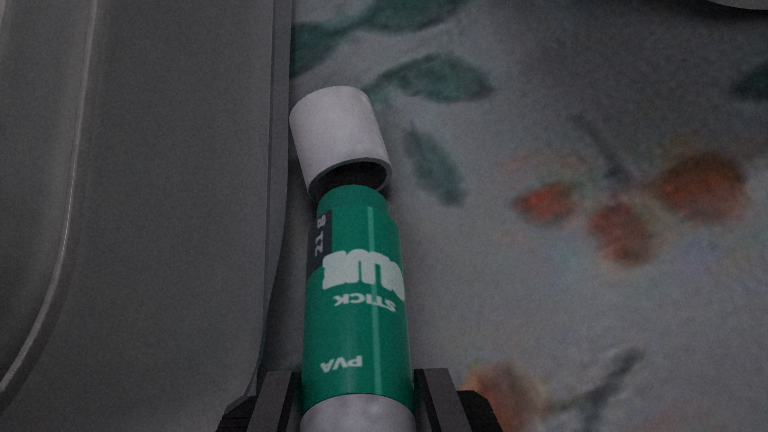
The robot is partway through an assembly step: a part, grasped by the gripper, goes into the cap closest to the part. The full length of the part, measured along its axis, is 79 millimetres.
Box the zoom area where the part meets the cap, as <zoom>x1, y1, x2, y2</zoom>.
<zoom>160, 52, 540, 432</zoom>
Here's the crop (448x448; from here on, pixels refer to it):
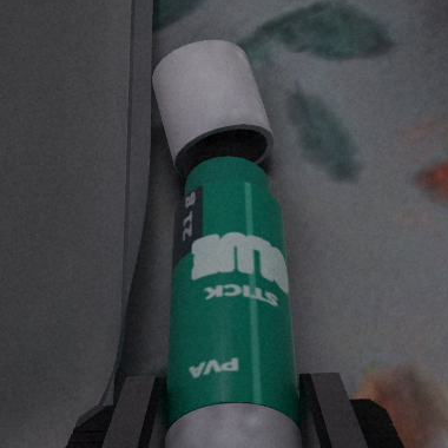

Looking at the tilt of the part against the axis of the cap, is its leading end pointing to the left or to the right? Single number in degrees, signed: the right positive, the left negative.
10

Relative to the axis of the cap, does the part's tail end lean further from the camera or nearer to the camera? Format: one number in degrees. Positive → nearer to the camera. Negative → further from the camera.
21

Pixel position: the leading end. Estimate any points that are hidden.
(227, 187)

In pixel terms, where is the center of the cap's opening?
(224, 154)

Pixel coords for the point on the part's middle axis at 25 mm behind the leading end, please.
(229, 269)

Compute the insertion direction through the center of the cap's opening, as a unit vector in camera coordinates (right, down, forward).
[-0.27, -0.86, 0.43]

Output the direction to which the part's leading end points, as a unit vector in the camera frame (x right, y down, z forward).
[-0.04, -0.69, 0.72]

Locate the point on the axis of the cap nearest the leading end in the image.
(234, 186)

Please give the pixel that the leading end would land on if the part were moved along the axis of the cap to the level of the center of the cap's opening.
(218, 155)
